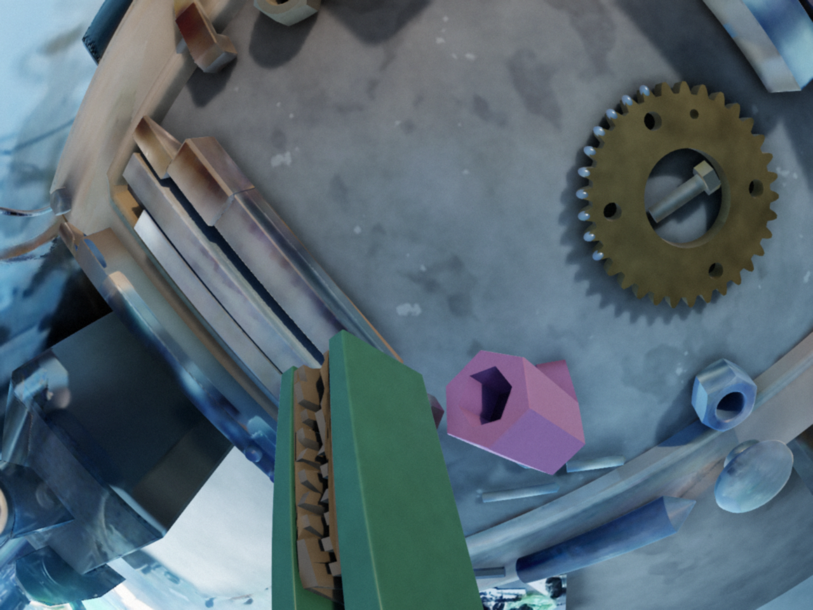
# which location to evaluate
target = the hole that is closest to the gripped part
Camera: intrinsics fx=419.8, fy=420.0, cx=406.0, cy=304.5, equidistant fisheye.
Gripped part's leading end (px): [426, 416]
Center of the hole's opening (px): [484, 396]
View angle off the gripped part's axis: 43°
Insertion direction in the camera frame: [0.66, 0.47, 0.58]
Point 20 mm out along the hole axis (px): [437, 368]
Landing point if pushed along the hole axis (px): [447, 426]

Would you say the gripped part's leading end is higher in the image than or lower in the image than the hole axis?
Lower

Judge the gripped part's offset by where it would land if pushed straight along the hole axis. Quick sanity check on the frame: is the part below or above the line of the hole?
Below

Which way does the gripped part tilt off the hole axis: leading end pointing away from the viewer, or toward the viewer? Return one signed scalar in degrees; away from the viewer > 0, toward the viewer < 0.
1

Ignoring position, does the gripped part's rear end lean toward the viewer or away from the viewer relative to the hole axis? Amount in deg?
1° toward

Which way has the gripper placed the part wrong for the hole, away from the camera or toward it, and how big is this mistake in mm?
Away from the camera, 6.2 mm.

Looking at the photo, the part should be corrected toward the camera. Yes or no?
Yes
